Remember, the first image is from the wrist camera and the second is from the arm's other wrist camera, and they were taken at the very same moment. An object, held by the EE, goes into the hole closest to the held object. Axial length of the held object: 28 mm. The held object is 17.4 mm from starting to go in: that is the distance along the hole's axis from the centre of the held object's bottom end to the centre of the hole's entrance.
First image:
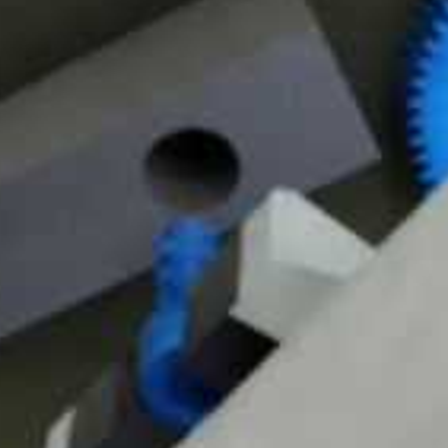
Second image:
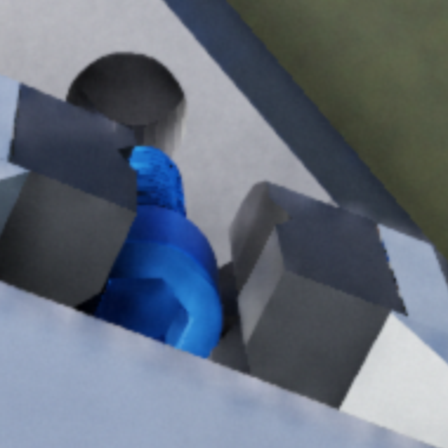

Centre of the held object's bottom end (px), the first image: (189, 247)
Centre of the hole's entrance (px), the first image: (191, 171)
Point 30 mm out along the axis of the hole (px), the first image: (210, 286)
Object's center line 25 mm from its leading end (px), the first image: (199, 372)
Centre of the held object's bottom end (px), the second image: (138, 185)
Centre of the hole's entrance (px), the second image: (126, 115)
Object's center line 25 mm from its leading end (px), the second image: (141, 304)
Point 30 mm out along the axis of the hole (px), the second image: (106, 225)
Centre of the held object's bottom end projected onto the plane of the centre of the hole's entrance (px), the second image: (147, 125)
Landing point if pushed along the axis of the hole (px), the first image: (180, 183)
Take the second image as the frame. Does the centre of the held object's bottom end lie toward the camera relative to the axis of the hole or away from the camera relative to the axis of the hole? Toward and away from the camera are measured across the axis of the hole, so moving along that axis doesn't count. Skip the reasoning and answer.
Away
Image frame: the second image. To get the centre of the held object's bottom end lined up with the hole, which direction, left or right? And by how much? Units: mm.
Left, 2.2 mm
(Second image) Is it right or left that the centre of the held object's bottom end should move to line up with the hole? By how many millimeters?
Left, 2.2 mm
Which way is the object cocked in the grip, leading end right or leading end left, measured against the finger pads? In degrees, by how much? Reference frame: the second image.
Right, 3 degrees
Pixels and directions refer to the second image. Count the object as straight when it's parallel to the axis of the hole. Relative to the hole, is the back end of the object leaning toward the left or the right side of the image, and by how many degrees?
Toward the right side, 3 degrees
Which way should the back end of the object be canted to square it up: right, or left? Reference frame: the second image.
It should be canted left.
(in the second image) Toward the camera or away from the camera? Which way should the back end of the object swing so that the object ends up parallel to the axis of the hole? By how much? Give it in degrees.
0 degrees
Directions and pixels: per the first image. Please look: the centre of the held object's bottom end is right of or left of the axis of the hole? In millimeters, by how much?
Left, 1.7 mm
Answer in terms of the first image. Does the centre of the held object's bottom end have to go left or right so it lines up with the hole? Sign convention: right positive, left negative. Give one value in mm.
1.7
